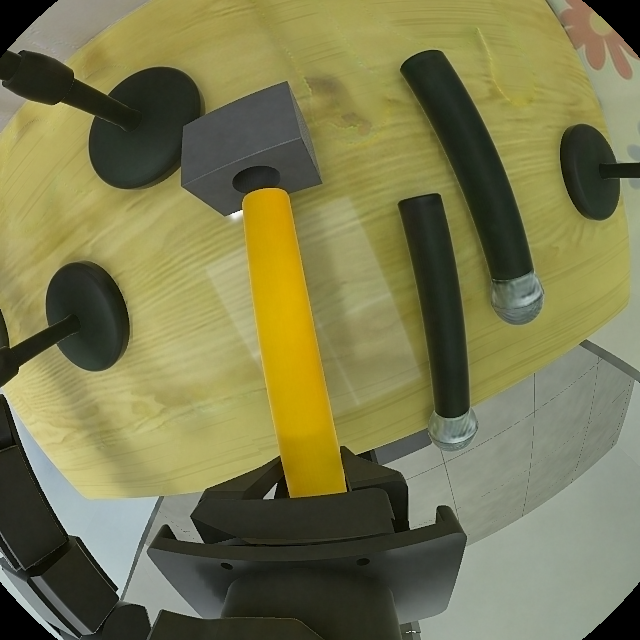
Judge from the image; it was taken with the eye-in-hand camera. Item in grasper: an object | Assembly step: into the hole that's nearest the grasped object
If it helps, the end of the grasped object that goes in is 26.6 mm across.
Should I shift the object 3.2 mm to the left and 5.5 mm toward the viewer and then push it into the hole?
Not yet. That move goes the wrong way. Tilt the object's back end 9° toward the viewer, pivoting on its leading end. Move the object 3.2 mm to the left and 5.5 mm away from the viewer. Then guide it straight in.

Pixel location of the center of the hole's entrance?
(256, 180)

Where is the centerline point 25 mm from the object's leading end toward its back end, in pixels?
(271, 240)

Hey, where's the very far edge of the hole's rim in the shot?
(258, 193)

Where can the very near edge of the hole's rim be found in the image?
(254, 166)

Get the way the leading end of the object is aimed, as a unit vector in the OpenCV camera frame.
[-0.17, -0.98, -0.06]

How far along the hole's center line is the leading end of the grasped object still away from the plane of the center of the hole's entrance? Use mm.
14.7 mm

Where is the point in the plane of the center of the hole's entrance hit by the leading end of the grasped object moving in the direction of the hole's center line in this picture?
(261, 174)
